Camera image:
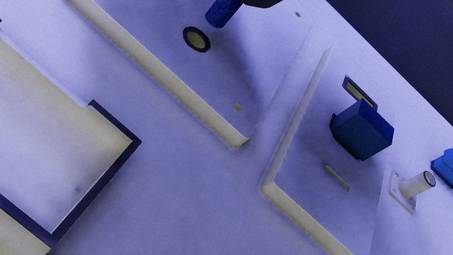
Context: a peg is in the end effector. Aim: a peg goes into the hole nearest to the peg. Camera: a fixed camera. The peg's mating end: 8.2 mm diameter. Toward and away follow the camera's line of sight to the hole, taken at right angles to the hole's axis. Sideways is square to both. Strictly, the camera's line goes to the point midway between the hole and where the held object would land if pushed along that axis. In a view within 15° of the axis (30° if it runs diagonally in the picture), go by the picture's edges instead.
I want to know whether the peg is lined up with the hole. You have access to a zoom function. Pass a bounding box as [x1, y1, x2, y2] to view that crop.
[150, 0, 250, 100]
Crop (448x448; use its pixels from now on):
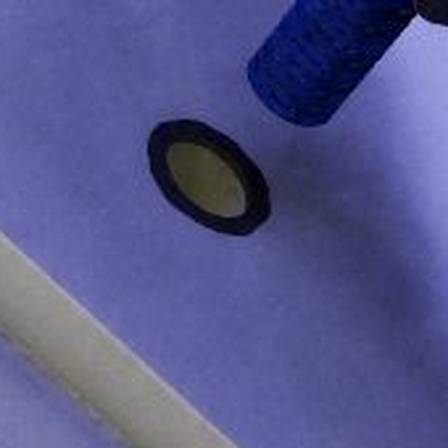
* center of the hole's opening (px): (209, 176)
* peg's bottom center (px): (289, 89)
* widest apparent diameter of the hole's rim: 102 px
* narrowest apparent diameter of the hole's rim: 59 px
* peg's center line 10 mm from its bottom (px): (354, 10)
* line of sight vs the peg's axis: 54.3°
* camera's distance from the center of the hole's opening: 18.8 cm
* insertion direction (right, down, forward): [-0.57, 0.49, 0.66]
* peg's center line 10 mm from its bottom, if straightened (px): (358, 10)
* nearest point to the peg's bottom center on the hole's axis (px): (293, 78)
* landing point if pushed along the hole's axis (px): (205, 187)
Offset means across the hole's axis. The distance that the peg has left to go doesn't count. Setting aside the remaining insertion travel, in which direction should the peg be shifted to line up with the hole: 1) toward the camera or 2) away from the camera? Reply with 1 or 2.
2
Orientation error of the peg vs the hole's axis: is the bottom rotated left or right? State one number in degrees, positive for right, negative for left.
1.5
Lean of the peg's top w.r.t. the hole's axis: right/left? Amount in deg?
1.5° left
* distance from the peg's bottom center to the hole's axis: 1.7 mm
